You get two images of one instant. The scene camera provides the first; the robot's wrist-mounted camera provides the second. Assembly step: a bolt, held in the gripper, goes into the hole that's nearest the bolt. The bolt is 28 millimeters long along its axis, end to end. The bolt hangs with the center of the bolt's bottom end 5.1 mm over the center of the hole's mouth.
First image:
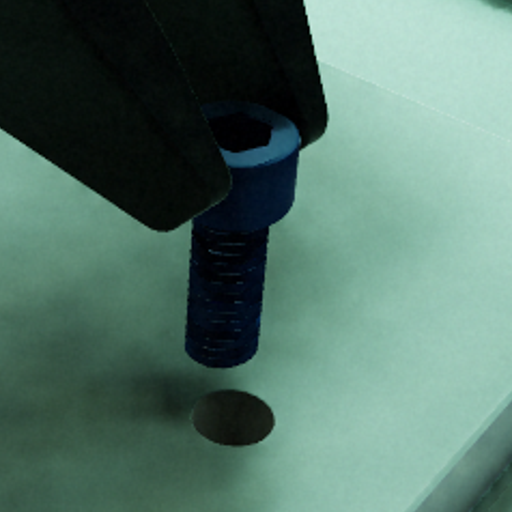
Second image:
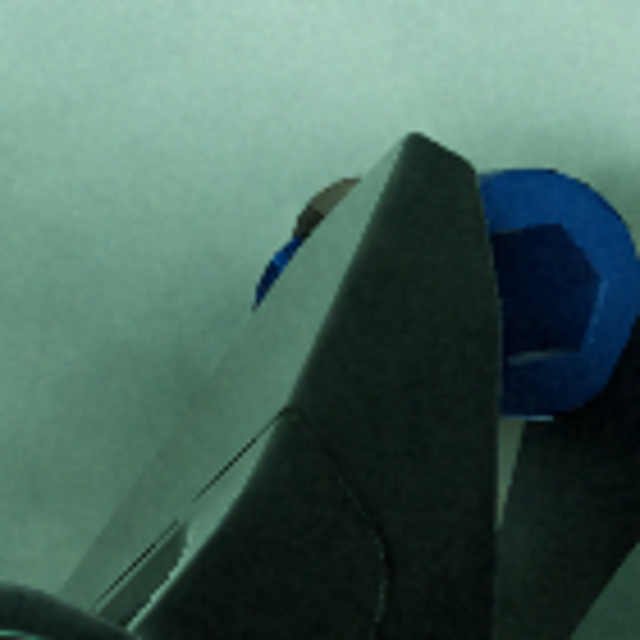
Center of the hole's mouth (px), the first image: [233, 417]
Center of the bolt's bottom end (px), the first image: [221, 347]
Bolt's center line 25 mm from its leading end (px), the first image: [236, 159]
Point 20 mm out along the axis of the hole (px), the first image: [252, 271]
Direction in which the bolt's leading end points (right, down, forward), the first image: [-0.11, 0.81, 0.57]
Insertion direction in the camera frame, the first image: [-0.14, 0.82, 0.56]
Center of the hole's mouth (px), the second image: [363, 253]
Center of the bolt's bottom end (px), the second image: [316, 303]
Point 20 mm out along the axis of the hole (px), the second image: [504, 231]
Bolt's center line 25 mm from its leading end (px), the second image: [508, 293]
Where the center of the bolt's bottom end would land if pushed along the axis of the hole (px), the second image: [284, 307]
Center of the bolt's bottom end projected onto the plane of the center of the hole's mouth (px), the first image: [217, 382]
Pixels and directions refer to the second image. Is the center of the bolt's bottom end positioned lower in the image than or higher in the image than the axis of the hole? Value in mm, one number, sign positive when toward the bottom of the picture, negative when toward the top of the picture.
+2
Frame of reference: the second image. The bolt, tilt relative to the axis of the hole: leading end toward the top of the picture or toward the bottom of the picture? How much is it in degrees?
Up, 2°
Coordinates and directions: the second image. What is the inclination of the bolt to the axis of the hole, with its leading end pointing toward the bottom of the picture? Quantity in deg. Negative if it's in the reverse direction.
-2
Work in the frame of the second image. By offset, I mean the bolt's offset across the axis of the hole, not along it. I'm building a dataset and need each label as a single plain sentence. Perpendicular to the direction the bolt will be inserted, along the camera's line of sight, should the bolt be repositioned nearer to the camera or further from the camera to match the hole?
It should be repositioned further from the camera.
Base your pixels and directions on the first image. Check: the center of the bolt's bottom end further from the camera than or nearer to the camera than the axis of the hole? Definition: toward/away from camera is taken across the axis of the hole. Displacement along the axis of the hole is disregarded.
Further
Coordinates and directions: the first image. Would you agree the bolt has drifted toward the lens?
No
